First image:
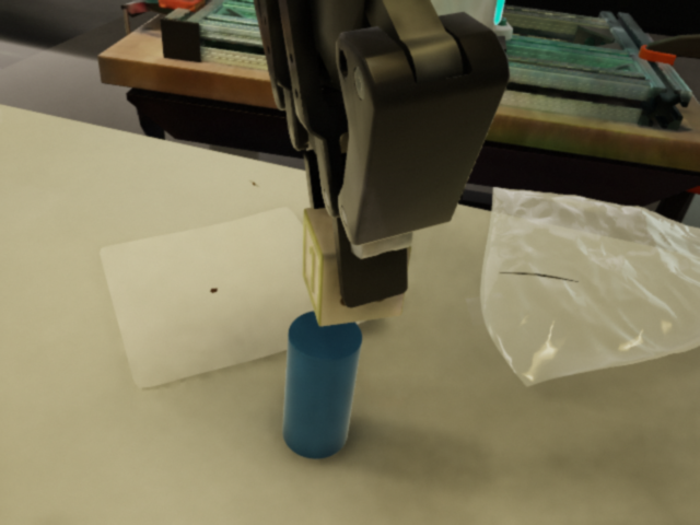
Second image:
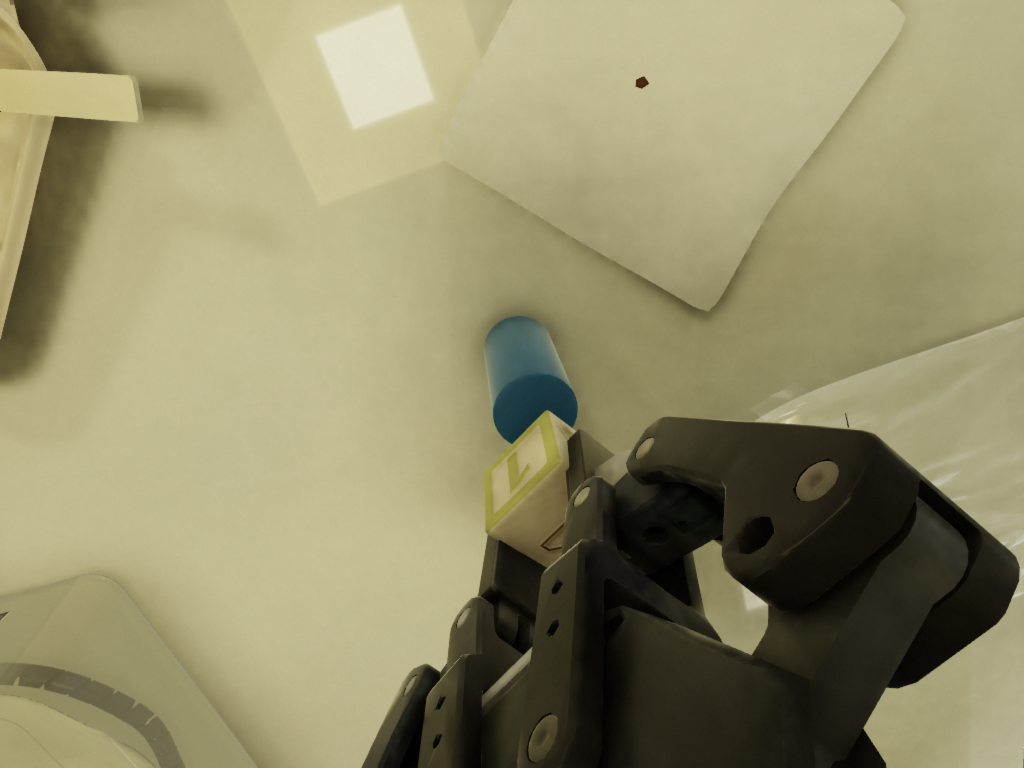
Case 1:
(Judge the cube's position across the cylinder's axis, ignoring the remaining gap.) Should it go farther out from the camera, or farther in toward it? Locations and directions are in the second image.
Farther in toward the camera, 8 mm.
